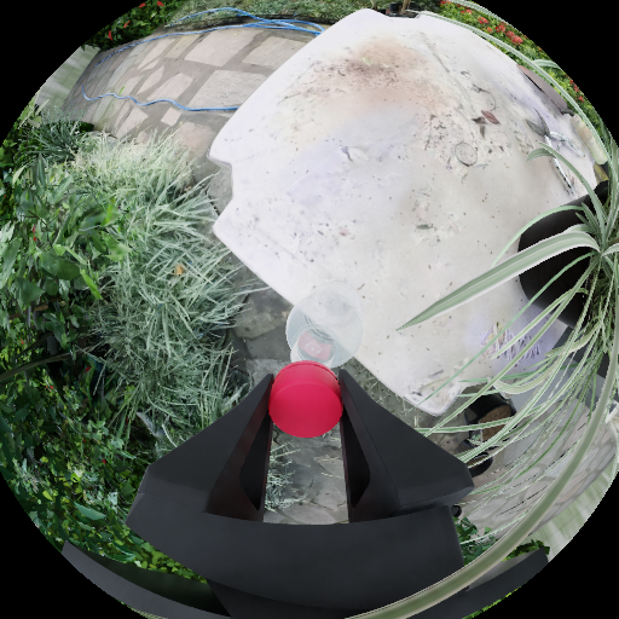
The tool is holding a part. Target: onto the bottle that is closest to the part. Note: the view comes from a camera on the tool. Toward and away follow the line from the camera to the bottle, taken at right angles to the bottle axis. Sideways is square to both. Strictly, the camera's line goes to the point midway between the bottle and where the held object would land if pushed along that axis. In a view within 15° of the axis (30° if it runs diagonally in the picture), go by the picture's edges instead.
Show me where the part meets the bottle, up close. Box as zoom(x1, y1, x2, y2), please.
zoom(240, 280, 380, 420)
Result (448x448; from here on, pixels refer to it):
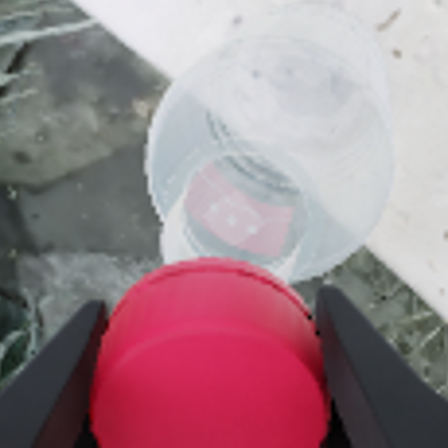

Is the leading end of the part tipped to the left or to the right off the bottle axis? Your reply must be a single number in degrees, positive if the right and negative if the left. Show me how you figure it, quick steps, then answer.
Leading end at [211, 353]
10 mm back along its center line: [210, 391]
If it were straight, that would be at [196, 389]
The difference has a component of 13.3 px to the right
At about 7.35 px/mm, that's 13.3 / 7.35 = 1.8 mm
Its back end leans asin(1.8 / 10) = 10° that way, so its leading end points to the left
Answer: -10

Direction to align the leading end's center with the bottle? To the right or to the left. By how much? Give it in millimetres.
4.7 mm left

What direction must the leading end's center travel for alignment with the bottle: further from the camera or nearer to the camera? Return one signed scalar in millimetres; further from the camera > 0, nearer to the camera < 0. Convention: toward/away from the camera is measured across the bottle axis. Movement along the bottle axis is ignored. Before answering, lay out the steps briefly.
Leading end at [211, 353], bottle at [227, 247]
Gap along the axis ≈ 30.4 mm
Pushed straight on, it lands at [245, 271]
Its miss has a component of 14.4 px further from the camera
Scale that way ≈ 4.94 px/mm
Offset = 14.4 / 4.94 = 2.9 mm
Answer: -2.9

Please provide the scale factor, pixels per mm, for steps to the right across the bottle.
5.5

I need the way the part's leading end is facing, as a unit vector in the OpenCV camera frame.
[0.00, -0.21, 0.98]

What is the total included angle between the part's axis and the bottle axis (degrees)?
11
